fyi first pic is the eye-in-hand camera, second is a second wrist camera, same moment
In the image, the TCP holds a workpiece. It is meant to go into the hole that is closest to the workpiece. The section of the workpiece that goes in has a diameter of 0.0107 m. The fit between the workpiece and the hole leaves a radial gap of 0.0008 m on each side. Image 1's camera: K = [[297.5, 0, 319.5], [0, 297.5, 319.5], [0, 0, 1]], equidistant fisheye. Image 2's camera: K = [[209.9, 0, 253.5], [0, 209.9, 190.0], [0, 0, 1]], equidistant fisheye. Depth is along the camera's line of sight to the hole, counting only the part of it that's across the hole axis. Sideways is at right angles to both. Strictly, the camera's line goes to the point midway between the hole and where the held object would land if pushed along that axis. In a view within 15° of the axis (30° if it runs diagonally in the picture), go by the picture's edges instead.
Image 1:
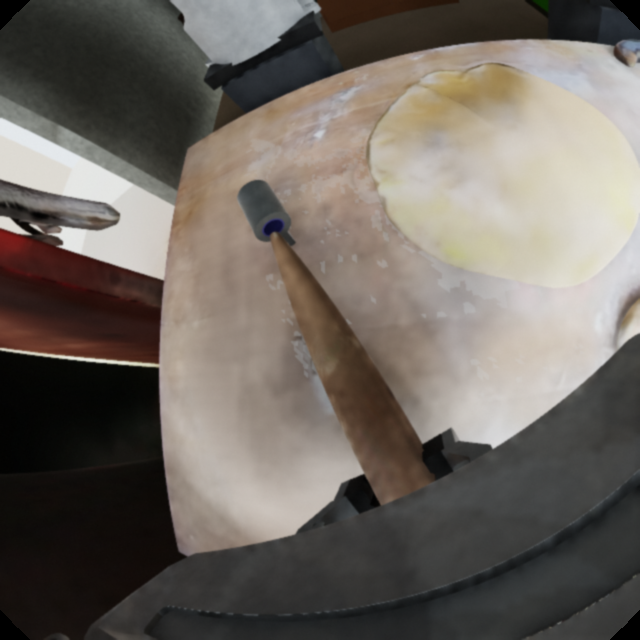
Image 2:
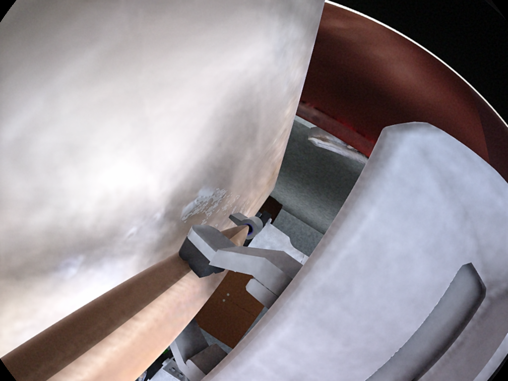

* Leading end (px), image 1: [273, 234]
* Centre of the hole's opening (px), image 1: [273, 227]
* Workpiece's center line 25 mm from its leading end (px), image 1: [289, 262]
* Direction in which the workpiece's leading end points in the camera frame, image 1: [-0.43, -0.80, 0.42]
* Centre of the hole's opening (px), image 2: [247, 229]
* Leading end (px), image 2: [246, 227]
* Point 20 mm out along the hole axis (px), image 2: [242, 232]
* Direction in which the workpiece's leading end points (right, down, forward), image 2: [0.16, 0.00, 0.99]
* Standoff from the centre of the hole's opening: 3.0 mm
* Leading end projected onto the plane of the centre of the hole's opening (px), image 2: [247, 227]
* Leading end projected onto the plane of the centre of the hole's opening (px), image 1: [272, 231]
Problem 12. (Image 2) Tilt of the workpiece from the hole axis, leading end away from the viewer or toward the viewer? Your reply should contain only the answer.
Away
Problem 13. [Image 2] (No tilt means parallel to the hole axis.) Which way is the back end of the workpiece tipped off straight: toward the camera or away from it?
The back end is tipped toward the camera.
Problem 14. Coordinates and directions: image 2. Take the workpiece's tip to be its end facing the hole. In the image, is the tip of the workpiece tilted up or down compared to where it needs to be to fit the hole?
up
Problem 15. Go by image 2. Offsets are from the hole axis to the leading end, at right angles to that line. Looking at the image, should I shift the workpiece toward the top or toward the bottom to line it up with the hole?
Shift it toward the bottom of the image.
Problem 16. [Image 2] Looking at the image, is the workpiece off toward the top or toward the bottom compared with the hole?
It's off toward the top of the image.
